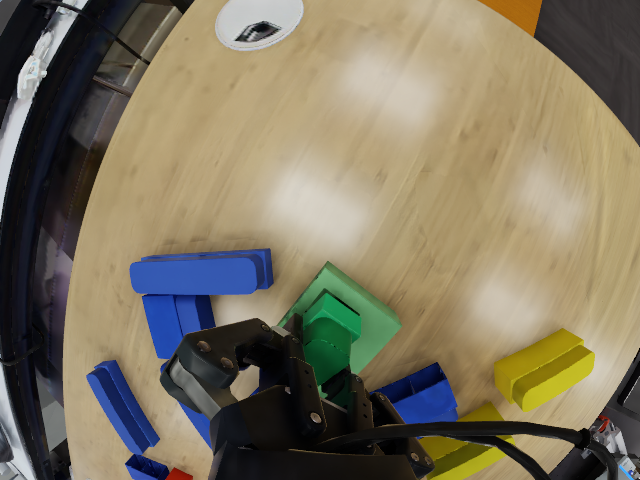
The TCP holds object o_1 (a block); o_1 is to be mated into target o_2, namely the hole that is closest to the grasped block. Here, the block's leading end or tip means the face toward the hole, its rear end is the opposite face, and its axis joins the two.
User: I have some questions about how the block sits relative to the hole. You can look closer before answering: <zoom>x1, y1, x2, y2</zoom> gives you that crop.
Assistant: <zoom>200, 200, 380, 380</zoom>
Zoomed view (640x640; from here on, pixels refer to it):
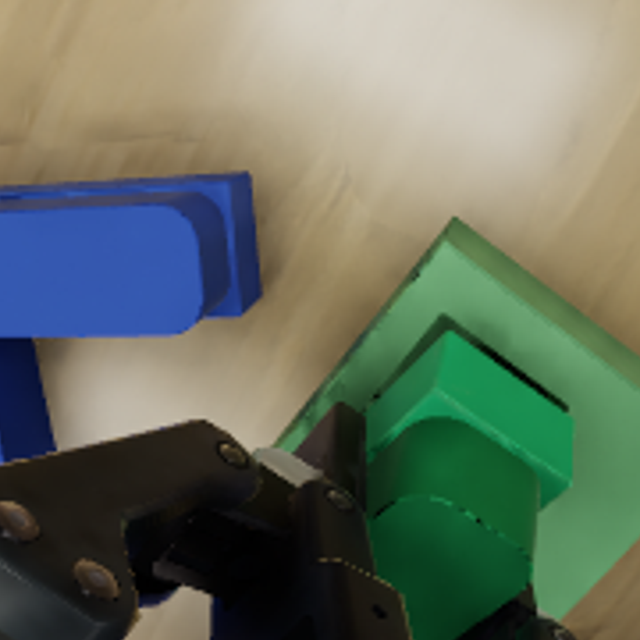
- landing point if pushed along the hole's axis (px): [418, 446]
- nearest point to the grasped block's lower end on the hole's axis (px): [405, 495]
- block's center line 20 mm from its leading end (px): [396, 536]
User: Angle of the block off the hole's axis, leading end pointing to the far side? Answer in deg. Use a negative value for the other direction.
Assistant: -18
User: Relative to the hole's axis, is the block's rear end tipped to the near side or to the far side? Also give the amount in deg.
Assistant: 18° to the far side
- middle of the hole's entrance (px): [411, 473]
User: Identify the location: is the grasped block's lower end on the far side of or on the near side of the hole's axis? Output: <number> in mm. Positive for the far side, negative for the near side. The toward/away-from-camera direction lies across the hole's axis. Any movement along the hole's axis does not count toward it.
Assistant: -6.5
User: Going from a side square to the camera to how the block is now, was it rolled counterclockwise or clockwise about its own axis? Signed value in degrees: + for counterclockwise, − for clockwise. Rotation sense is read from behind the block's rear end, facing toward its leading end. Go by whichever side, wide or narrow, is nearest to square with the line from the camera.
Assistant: -27
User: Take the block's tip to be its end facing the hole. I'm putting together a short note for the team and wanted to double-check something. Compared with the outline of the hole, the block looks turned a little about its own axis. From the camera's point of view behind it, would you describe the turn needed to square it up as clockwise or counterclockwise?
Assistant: Counterclockwise
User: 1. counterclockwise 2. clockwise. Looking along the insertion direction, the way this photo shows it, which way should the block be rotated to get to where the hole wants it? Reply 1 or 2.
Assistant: 1
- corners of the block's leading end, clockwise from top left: [268, 505], [448, 327], [577, 420], [384, 580]
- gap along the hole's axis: 11.7 mm
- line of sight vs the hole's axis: 24°
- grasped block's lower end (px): [413, 468]
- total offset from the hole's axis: 6.5 mm
